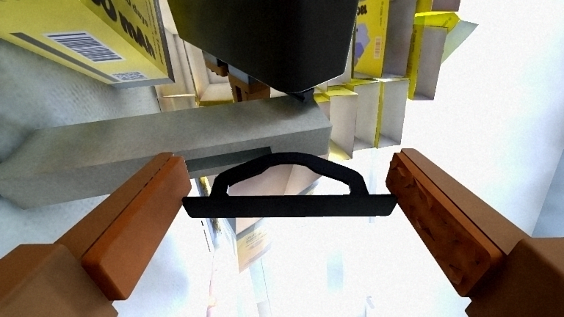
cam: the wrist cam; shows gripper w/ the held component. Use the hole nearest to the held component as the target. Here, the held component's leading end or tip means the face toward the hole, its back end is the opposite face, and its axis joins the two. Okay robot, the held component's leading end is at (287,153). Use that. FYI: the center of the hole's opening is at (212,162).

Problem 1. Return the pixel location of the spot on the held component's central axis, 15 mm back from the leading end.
(288,183)
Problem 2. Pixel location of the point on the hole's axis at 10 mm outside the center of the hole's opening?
(212,178)
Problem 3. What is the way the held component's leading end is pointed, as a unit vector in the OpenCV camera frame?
[0.00, -0.68, 0.73]
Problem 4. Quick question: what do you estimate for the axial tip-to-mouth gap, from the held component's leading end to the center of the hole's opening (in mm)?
16.4
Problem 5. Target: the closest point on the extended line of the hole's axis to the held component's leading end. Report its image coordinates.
(212,189)
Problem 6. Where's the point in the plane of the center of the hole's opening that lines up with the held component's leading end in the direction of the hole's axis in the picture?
(278,129)
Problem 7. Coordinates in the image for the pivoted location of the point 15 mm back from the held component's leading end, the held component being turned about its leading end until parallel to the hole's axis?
(298,182)
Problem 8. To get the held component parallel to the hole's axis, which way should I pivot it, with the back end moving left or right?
right
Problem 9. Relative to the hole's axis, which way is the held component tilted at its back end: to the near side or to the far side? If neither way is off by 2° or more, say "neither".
neither
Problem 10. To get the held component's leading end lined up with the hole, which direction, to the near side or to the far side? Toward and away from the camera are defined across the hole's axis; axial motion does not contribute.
far side
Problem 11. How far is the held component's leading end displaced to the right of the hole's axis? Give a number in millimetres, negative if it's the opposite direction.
30.9
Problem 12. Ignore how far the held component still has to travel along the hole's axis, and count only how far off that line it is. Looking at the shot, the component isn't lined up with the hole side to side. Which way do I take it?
Left
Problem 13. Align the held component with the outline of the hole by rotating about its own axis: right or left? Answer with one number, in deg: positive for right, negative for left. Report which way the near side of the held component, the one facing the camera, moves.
0
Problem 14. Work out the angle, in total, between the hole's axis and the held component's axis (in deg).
14
